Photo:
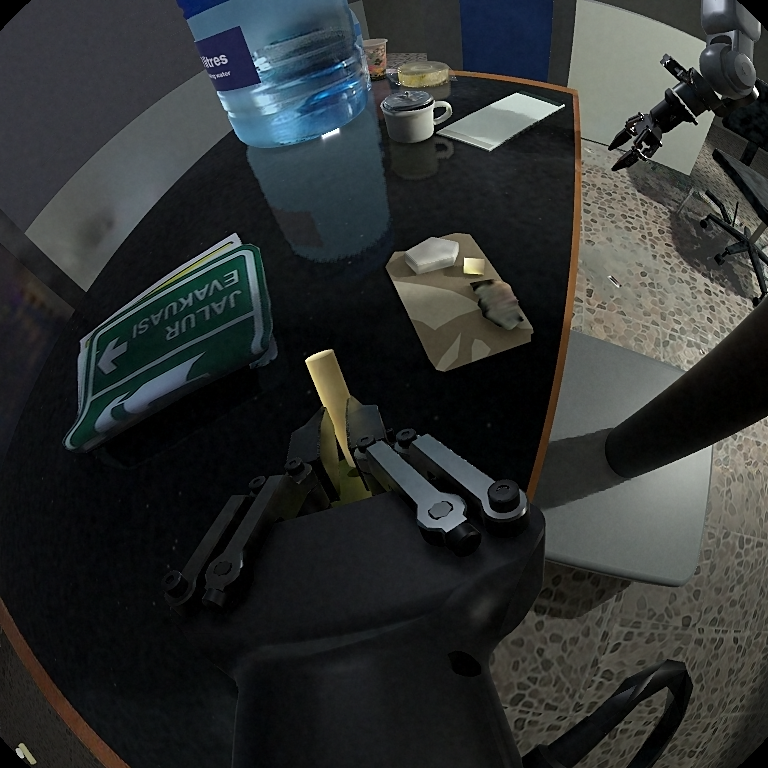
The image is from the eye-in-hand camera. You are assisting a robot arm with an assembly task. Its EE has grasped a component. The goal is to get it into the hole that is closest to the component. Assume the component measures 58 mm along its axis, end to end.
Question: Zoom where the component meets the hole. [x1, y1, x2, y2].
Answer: [270, 370, 420, 520]
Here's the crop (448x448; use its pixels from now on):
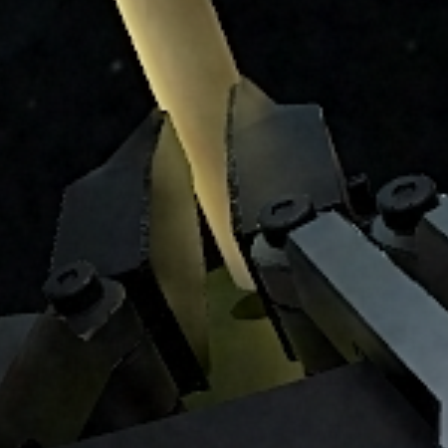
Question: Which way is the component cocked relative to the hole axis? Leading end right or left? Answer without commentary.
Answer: right
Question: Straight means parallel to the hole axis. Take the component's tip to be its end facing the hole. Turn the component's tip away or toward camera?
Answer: toward
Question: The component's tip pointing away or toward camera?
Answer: away
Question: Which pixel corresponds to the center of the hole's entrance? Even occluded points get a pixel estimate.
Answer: (281, 295)
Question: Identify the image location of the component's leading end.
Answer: (270, 266)
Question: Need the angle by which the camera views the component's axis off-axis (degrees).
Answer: 61 degrees
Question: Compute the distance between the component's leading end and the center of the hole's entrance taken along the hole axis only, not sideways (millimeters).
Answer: 6.8 mm
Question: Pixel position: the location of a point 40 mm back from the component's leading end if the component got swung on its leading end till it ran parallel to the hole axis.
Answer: (190, 48)
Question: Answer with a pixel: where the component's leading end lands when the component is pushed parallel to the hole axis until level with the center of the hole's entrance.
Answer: (283, 300)
